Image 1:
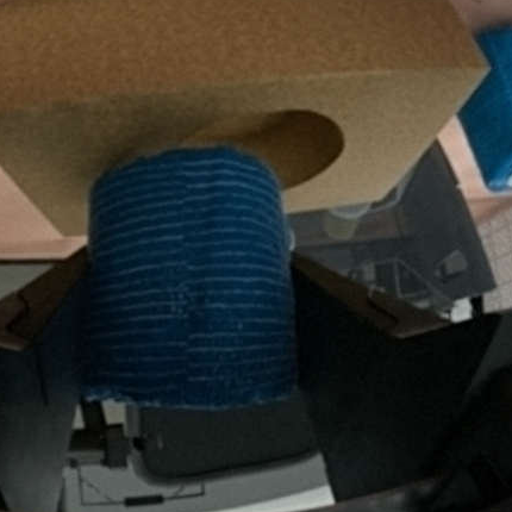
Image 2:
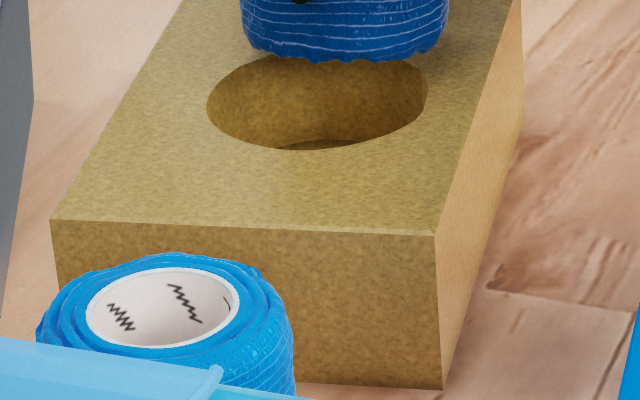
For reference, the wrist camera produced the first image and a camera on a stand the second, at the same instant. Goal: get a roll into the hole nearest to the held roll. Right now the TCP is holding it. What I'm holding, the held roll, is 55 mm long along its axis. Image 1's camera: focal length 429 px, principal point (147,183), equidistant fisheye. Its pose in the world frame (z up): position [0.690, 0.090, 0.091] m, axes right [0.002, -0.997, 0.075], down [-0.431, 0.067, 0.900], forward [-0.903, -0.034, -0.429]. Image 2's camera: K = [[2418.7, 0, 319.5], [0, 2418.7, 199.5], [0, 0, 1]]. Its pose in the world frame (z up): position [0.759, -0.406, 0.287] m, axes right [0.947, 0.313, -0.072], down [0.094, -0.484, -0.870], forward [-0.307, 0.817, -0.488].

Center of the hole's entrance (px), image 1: (256,162)
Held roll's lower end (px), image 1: (183,186)
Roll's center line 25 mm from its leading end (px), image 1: (186,280)
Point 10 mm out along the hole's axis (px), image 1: (263,195)
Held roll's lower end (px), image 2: (348,33)
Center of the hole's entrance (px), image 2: (319,96)
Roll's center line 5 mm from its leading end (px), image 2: (347,13)
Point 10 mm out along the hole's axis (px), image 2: (315,56)
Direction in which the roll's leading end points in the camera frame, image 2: [0.04, 0.91, 0.42]
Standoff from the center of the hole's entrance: 6 mm
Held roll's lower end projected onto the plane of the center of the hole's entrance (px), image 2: (349,56)
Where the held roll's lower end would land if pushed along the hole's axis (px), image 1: (181,166)
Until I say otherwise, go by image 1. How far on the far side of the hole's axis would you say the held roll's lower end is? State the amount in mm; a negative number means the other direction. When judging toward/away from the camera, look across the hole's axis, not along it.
-5
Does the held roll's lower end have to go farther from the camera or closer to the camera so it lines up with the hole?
Farther
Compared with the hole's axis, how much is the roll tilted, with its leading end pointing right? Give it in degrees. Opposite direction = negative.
4
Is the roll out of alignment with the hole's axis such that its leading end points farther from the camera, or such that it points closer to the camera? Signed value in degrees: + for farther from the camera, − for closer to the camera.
1
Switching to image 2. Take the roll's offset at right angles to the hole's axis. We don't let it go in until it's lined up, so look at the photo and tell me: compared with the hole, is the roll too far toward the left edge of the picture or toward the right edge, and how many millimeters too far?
Toward the right edge, 8 mm
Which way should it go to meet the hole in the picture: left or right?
Left
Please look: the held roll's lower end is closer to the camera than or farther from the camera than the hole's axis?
Farther
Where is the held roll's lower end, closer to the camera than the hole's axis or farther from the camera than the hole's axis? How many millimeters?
20 mm farther
